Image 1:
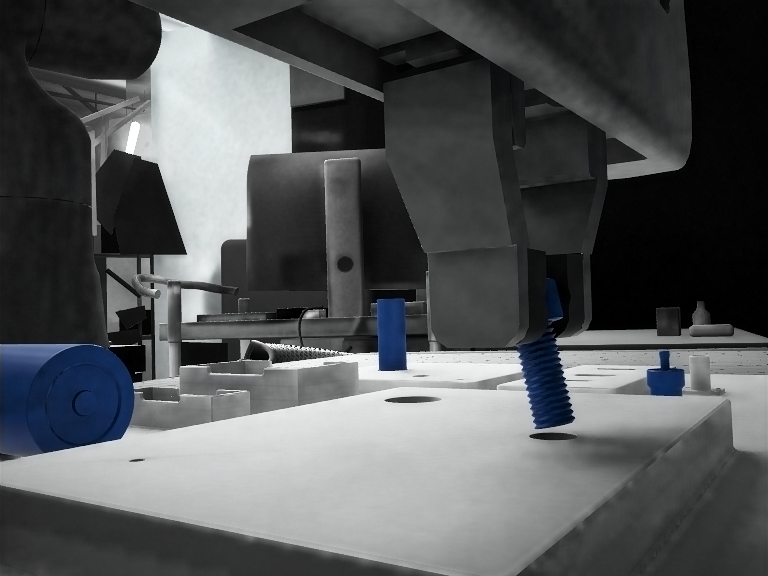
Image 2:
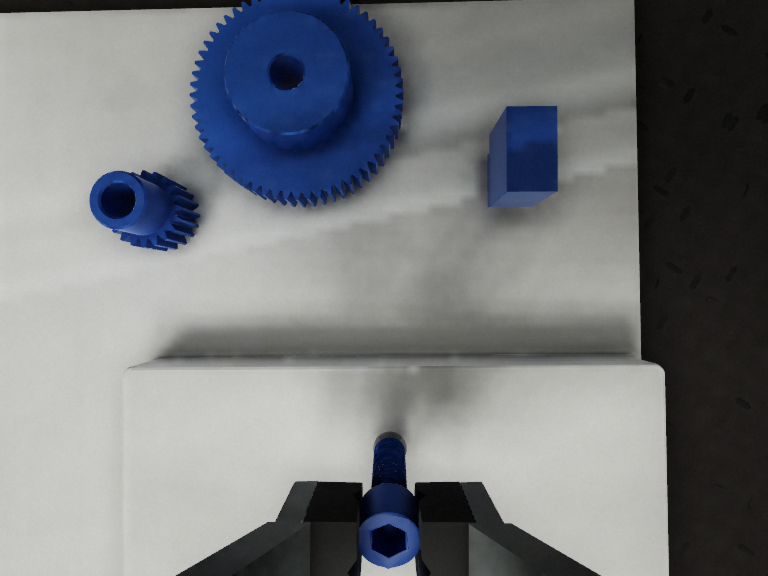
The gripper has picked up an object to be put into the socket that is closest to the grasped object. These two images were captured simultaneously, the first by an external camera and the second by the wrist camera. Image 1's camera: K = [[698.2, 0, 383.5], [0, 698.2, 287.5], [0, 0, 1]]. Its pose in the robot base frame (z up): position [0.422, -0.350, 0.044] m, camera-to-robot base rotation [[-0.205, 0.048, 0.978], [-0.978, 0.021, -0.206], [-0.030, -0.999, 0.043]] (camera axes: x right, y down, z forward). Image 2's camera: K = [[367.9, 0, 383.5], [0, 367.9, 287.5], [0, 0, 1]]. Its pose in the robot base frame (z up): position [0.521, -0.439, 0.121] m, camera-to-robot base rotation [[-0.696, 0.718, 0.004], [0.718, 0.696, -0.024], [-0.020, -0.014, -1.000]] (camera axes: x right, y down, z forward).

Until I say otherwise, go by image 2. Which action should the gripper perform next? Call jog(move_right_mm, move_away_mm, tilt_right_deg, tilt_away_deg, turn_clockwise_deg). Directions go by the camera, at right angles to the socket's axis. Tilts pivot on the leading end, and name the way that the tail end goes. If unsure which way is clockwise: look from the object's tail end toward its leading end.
jog(0.1, 0.4, 0, -11, 0)
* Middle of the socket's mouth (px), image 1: [553, 435]
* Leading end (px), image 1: [555, 425]
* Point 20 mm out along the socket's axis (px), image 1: [549, 334]
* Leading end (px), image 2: [389, 450]
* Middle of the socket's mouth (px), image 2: [390, 448]
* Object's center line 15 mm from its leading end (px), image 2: [389, 490]
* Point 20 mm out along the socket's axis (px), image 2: [389, 486]
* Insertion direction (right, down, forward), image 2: [0.02, 0.01, 1.00]
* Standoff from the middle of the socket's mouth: 2.1 mm
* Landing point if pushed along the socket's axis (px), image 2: [389, 446]
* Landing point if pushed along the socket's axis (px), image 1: [555, 435]
